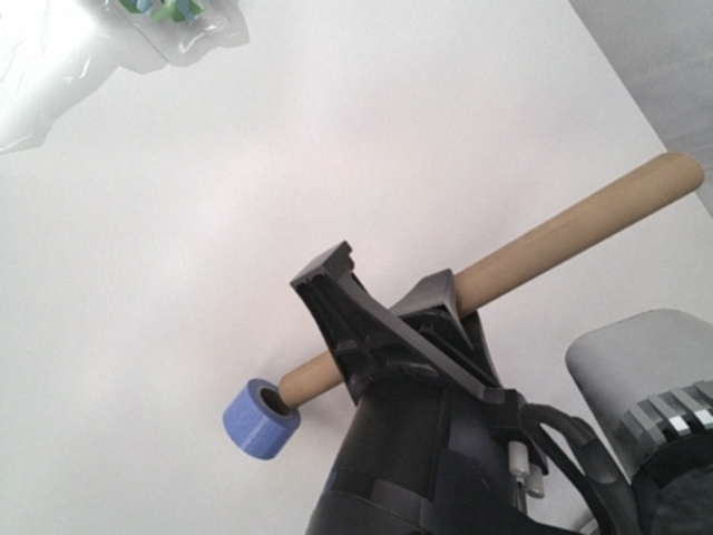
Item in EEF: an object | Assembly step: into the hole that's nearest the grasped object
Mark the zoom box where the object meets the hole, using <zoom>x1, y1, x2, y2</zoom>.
<zoom>250, 330, 380, 460</zoom>
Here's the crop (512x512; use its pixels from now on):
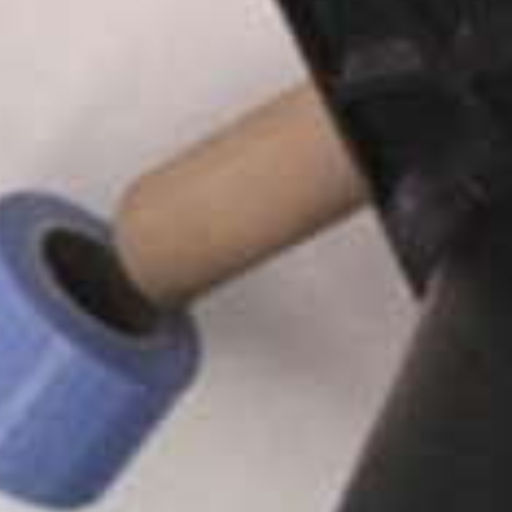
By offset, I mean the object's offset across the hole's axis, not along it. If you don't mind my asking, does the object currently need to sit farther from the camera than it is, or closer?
closer
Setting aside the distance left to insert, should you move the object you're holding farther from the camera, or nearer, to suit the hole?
Nearer
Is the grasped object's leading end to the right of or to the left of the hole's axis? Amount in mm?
Right, 3 mm
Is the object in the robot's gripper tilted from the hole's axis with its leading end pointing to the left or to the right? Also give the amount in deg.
Left, 19°
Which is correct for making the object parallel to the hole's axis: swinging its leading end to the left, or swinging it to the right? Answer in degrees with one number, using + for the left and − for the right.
-19
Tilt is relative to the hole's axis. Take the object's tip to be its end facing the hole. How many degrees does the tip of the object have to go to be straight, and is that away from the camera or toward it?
20°, toward the camera
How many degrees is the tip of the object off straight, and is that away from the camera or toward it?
20°, away from the camera
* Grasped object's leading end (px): (154, 244)
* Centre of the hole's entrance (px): (101, 281)
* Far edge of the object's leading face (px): (184, 216)
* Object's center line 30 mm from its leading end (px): (274, 176)
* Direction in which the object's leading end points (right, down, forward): [-0.82, 0.53, 0.22]
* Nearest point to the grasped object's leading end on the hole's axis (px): (121, 257)
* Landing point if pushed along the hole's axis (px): (136, 266)
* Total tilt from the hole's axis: 27°
